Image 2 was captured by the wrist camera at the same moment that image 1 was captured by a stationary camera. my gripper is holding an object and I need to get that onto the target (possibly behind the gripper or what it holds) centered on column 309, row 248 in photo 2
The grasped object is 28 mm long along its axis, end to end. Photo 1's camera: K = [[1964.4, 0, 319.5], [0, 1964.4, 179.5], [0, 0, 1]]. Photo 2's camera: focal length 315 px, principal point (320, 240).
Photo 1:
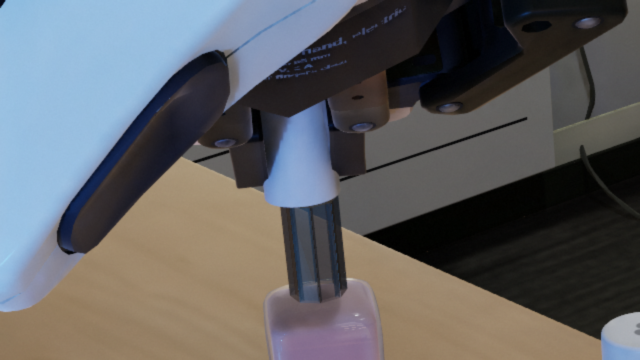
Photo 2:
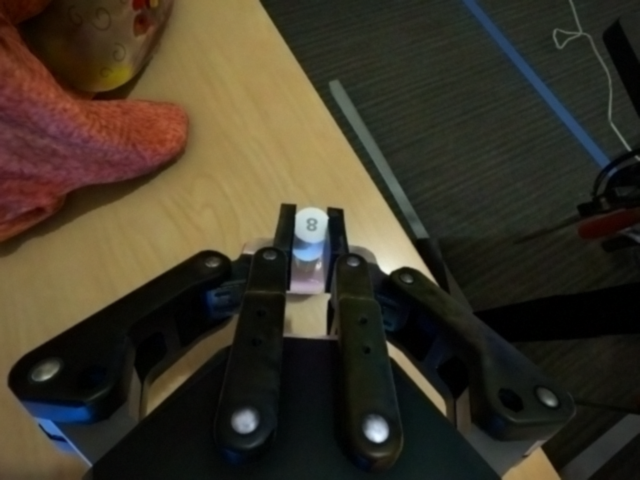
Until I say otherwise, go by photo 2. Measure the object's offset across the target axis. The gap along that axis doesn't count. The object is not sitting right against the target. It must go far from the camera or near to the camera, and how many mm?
Near to the camera, by 1.9 mm.
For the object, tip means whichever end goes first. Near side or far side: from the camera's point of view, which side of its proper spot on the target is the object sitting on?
Far side
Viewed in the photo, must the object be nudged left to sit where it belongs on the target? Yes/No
No
